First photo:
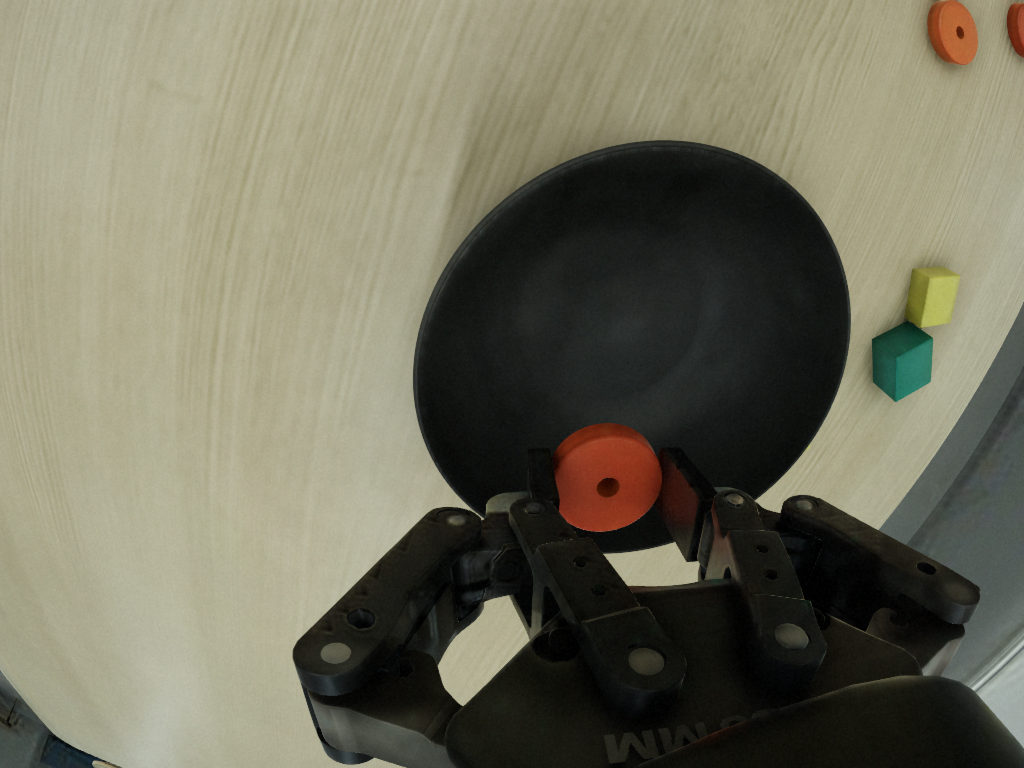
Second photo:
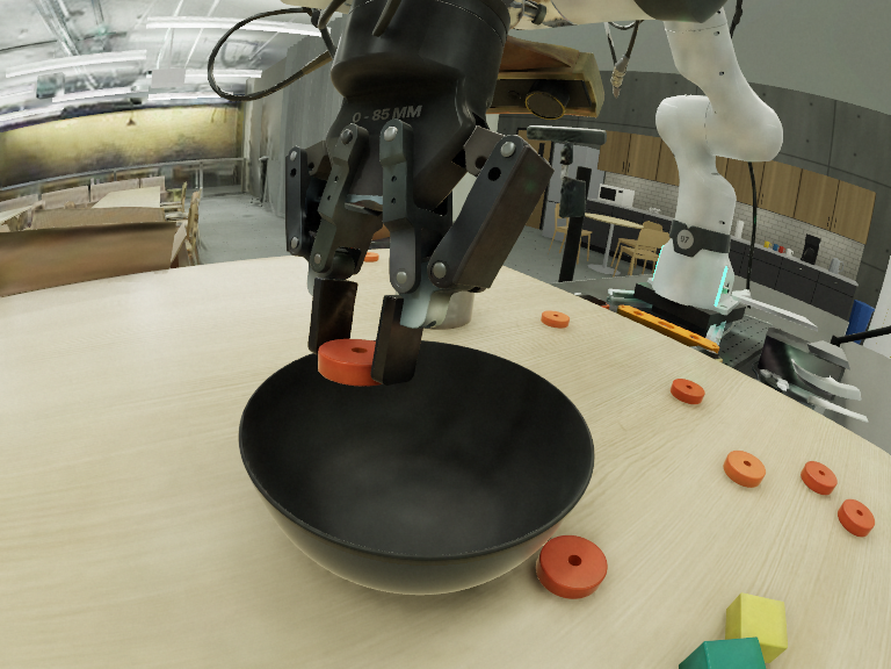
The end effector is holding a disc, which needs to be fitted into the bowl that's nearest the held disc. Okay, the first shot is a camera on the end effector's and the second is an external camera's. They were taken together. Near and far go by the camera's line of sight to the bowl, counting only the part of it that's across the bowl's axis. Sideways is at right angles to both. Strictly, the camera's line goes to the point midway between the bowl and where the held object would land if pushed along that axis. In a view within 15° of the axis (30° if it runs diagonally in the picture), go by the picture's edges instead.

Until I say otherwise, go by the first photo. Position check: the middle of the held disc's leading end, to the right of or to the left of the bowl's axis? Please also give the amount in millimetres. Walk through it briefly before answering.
Leading end at [601, 470], bowl at [658, 389]
Gap along the axis ≈ 20.1 mm
Pushed straight in, it lands at [589, 436]
Its miss has a component of 81.8 px left
Scale that way ≈ 2.78 px/mm
Offset = 81.8 / 2.78 = 29.4 mm
Final answer: 29.4 mm left
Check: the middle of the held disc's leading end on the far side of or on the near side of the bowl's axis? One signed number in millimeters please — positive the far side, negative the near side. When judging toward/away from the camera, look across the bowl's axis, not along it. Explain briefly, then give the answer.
The first photo: leading end at [601, 470], bowl at [658, 389]
The second photo: leading end at [357, 371], bowl at [419, 412]
Let g be the gap along the axis, d the offset away from the first photo's camera, and s the offset to the right in the first photo
s ≈ -29.5 mm
In the first photo it looks 13.1 mm out along the axis: 0.6 g + 0.8 d + 0.11 s = 13.1
In the second photo it looks 16.1 mm out along the axis: 0.83 g - 0.55 d - 0.08 s = 16.1
Solving: g = 20.1 mm, d = 5.4 mm
Final answer: 5.4
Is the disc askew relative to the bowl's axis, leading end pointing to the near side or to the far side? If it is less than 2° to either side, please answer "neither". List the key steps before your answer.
If it were straight, the disc would be seen about 42° from end-on
It's seen about 33° from end-on
Its tail end leans 42 - 33 = 9° to the near side, so its leading end points to the far side
Final answer: far side
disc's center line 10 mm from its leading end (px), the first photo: [607, 487]
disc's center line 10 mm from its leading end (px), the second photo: [358, 350]
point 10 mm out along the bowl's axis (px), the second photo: [421, 395]
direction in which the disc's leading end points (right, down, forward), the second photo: [-0.13, 0.96, 0.26]
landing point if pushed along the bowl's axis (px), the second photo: [357, 407]
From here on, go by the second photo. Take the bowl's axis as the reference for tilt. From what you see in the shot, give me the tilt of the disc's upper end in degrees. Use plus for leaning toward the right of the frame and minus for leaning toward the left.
2°
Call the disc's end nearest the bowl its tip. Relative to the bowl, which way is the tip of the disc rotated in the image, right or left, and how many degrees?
Left, 2 degrees
